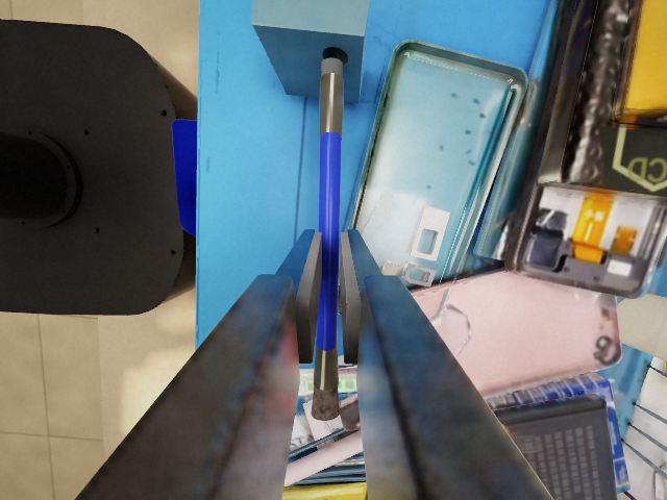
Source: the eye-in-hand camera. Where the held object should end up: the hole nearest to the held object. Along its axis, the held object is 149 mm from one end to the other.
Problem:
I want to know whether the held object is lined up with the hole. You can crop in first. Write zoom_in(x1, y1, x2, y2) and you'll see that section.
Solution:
zoom_in(240, 0, 430, 190)
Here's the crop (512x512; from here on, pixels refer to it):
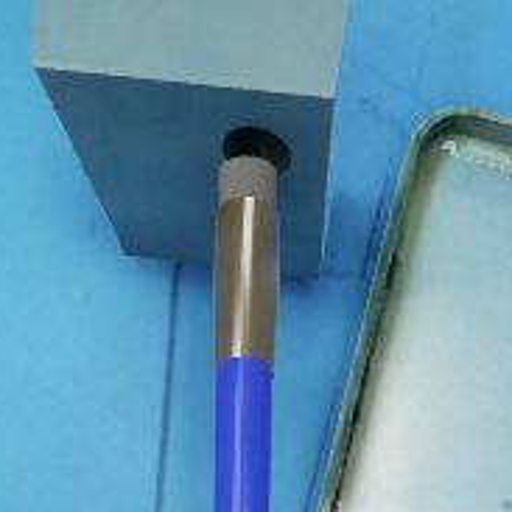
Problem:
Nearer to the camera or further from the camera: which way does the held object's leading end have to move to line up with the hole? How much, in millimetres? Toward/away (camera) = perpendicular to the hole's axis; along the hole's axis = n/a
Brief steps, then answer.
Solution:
Leading end at [248, 172], hole at [256, 153]
Gap along the axis ≈ 7.2 mm
Pushed straight in, it lands at [255, 117]
Its miss has a component of 35.3 px nearer to the camera
Scale that way ≈ 5.33 px/mm
Offset = 35.3 / 5.33 = 6.6 mm
Final answer: 6.6 mm further
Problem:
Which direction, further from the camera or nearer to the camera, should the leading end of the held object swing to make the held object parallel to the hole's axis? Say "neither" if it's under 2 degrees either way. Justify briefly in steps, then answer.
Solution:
If it were straight, the held object would be seen about 57° from end-on
It's seen about 54° from end-on
Its tail end leans 57 - 54 = 3° nearer to the camera, so its leading end points further from the camera
Final answer: nearer
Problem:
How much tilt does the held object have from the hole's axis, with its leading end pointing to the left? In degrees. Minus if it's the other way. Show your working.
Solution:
Leading end at [248, 172]
30 mm back along its center line: [244, 390]
If it were straight, that would be at [219, 390]
The difference has a component of 24.7 px to the right
At about 6.67 px/mm, that's 24.7 / 6.67 = 3.7 mm
Its tail end leans asin(3.7 / 30) = 7° that way, so its leading end points to the left
Final answer: 7
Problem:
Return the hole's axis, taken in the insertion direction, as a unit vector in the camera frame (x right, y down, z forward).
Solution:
[0.15, -0.98, -0.13]
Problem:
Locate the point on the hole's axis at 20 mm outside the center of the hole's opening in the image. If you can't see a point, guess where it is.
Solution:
[237, 292]
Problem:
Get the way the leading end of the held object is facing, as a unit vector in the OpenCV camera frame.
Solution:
[0.02, -0.99, -0.10]
